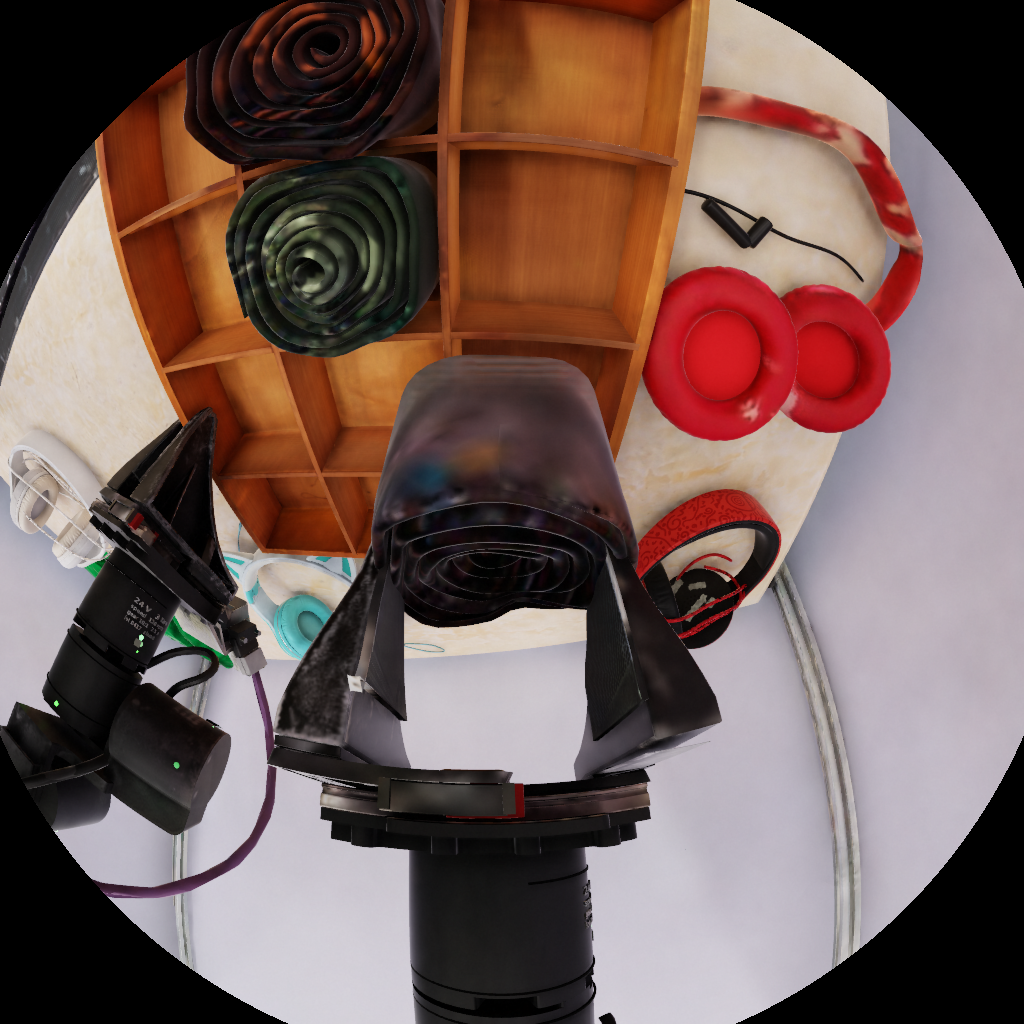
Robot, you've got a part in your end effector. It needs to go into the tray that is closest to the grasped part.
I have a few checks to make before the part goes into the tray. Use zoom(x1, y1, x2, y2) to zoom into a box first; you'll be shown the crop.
zoom(250, 180, 760, 690)
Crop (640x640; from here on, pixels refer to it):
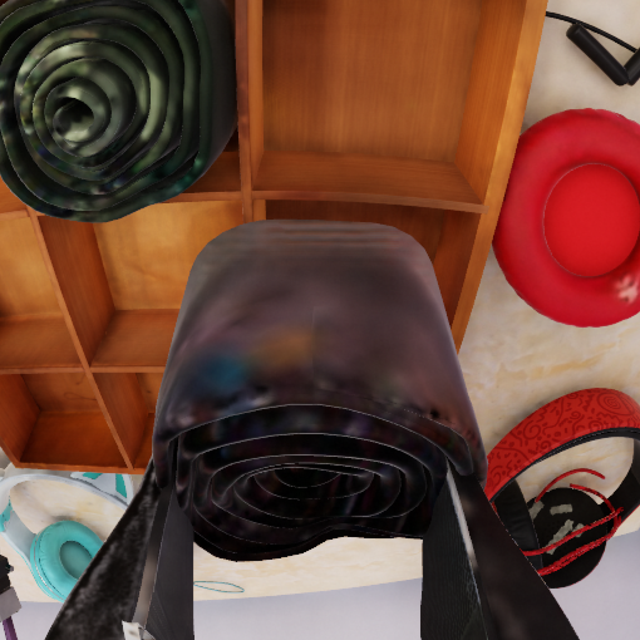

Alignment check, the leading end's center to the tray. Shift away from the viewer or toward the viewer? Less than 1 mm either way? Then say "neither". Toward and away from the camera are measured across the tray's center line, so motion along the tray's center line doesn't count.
away

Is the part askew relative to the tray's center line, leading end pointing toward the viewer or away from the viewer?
toward

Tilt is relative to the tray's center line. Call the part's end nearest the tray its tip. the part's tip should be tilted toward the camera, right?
no

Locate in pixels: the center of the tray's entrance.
(360, 295)

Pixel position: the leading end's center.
(310, 320)

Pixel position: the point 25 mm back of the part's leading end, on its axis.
(311, 376)

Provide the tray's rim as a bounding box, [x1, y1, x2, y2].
[252, 199, 482, 371]

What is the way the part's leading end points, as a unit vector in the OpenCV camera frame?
[-0.03, -0.82, 0.57]

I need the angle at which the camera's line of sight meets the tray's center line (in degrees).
36

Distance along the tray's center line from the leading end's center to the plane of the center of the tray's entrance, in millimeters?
25.2 mm

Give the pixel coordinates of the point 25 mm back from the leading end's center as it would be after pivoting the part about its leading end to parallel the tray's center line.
(310, 371)

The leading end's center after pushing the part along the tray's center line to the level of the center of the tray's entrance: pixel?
(310, 279)

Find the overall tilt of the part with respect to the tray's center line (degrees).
5

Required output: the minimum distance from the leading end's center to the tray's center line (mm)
20.9
